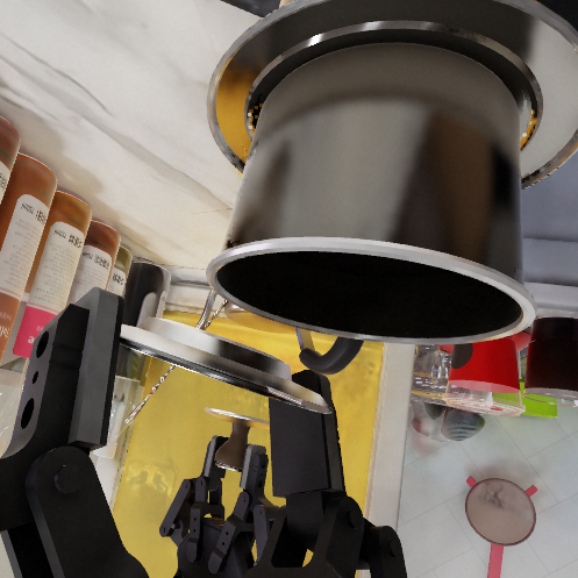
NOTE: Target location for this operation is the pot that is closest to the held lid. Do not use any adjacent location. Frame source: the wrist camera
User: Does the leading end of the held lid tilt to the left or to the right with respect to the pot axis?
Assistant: right
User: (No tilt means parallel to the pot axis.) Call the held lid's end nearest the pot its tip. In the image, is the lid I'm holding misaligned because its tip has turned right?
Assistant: Yes
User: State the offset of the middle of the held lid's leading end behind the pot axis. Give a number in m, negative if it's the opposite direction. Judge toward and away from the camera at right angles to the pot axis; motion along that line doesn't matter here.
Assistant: 0.022
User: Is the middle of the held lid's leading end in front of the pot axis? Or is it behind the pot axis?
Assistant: behind
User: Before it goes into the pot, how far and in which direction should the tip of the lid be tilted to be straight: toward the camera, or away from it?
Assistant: 6° away from the camera
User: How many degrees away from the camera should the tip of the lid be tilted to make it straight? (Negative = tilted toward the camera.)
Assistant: 6°
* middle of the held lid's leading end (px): (219, 338)
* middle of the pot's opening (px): (353, 307)
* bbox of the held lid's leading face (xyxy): [148, 313, 291, 362]
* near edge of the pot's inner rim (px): (390, 259)
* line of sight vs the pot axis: 75°
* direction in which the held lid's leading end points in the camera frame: [0.33, -0.94, 0.11]
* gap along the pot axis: 0.010 m
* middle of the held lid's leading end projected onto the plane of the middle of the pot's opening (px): (226, 305)
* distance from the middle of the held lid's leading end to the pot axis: 0.040 m
